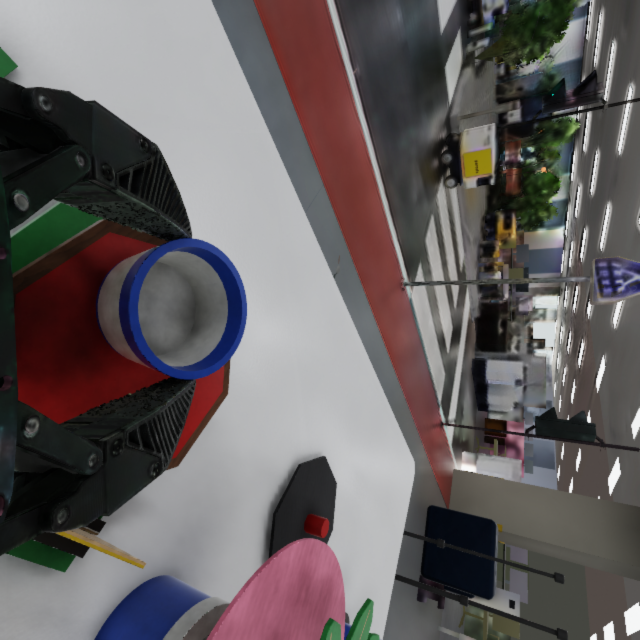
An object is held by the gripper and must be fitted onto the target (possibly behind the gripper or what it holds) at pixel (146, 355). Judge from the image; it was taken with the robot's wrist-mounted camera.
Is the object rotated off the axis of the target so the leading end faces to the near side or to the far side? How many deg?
Far side, 4°
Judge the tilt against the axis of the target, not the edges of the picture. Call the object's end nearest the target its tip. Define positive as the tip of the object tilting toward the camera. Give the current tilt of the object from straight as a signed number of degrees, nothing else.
-4
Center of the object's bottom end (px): [152, 308]
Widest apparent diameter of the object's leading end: 109 px
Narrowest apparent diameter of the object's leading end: 101 px
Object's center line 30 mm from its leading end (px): [187, 309]
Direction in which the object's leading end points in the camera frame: [-0.83, -0.02, 0.55]
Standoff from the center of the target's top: 4.0 mm
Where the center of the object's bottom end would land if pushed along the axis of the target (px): [147, 308]
